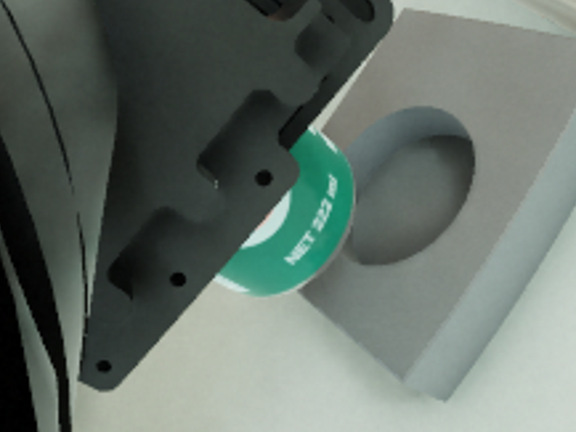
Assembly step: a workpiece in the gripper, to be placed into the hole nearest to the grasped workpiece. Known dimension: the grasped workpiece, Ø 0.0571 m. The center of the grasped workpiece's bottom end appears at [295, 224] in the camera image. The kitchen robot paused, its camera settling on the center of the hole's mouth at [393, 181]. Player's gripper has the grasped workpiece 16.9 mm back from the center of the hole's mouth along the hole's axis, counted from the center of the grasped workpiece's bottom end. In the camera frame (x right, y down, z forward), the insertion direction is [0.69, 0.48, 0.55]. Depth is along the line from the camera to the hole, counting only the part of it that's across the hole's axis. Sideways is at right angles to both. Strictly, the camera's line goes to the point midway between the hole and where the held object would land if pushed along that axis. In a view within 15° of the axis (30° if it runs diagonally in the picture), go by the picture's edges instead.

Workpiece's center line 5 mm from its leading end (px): [286, 218]
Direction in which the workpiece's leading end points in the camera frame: [0.69, 0.47, 0.56]
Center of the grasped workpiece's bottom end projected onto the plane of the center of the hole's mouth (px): [326, 245]
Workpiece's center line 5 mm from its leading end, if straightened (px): [286, 218]

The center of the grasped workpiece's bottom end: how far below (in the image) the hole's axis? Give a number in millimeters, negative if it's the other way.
31

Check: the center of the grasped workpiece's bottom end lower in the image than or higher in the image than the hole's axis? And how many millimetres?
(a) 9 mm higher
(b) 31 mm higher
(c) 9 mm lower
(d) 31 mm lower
d

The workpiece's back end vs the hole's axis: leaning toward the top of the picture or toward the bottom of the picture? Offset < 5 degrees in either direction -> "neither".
neither

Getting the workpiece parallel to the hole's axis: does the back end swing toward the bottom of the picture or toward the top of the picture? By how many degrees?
0 degrees

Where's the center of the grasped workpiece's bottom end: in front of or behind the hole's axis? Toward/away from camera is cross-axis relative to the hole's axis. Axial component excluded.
Behind

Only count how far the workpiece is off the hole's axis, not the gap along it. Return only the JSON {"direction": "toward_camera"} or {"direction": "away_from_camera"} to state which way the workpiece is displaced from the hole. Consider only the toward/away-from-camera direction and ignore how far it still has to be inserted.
{"direction": "away_from_camera"}
